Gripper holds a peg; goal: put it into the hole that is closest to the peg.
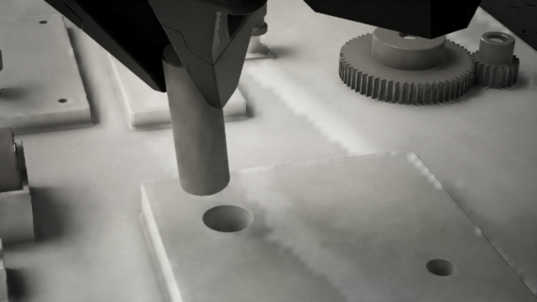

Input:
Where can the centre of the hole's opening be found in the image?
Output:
(227, 218)
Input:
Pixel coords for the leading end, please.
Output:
(204, 180)
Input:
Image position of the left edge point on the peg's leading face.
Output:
(179, 182)
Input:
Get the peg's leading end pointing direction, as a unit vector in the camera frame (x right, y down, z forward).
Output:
[0.06, 0.79, 0.62]
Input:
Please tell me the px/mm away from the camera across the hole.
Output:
1.6
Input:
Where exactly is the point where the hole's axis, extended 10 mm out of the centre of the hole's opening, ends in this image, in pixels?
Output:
(228, 192)
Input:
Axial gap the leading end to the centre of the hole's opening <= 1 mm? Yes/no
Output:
No
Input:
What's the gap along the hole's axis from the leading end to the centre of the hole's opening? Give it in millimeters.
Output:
19.2 mm
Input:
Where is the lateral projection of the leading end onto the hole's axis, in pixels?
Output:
(228, 168)
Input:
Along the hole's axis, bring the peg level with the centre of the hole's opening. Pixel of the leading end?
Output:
(205, 230)
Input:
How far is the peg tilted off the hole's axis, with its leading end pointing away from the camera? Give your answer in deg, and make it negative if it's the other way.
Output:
9
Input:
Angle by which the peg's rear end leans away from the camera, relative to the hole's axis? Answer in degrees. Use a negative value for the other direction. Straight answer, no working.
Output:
-9
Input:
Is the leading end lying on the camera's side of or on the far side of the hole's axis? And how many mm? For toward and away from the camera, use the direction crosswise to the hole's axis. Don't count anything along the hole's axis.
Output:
Camera's side, 7.7 mm
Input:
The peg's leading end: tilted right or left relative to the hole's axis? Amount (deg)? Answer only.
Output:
Right, 5°
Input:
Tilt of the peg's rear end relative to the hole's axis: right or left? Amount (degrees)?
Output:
Left, 5°
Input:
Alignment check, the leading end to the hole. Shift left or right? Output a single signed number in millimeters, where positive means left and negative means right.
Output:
-7.5
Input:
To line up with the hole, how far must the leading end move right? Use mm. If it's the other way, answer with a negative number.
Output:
7.5
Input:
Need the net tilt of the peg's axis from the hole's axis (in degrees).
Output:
10°
